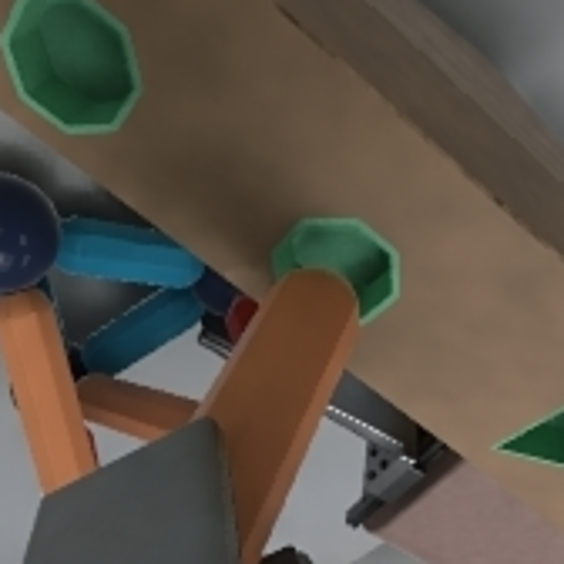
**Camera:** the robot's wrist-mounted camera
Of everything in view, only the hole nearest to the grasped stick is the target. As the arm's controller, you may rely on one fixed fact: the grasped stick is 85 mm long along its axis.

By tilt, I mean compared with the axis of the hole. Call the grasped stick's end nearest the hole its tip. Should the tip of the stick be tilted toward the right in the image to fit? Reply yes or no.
no
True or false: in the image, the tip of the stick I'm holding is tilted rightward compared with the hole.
True
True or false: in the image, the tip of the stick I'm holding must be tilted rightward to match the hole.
False
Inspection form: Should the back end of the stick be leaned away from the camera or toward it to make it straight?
The back end should be leaned 4.9° toward the camera.
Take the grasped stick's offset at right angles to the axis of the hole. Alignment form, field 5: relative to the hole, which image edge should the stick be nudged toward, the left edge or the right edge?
Right edge
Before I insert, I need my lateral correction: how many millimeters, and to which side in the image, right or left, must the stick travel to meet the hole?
1.0 mm, right
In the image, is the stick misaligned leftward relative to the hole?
Yes
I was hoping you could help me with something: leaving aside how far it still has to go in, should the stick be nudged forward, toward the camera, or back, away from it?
forward
